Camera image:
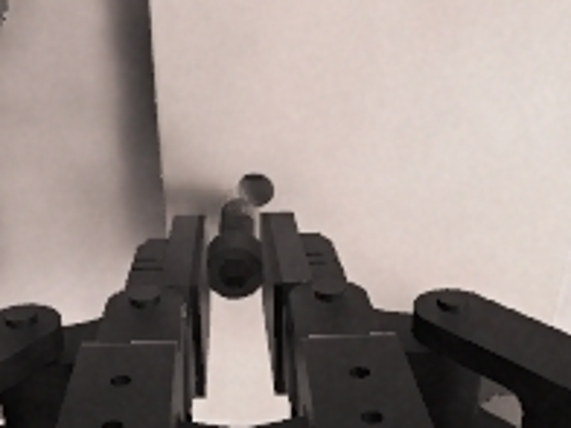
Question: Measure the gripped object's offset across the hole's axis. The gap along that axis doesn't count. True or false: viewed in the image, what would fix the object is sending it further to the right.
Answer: True
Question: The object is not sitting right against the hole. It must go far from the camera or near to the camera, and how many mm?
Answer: Near to the camera, by 4.2 mm.
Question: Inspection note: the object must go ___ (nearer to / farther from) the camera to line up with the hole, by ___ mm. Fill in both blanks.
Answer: Nearer to, 4.2 mm
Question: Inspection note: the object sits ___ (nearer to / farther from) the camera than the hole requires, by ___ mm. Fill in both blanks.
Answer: Farther from, 4.2 mm
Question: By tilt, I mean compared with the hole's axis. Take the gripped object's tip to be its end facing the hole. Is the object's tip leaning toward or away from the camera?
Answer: It's leaning away from the camera.
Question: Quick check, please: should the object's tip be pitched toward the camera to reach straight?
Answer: Yes
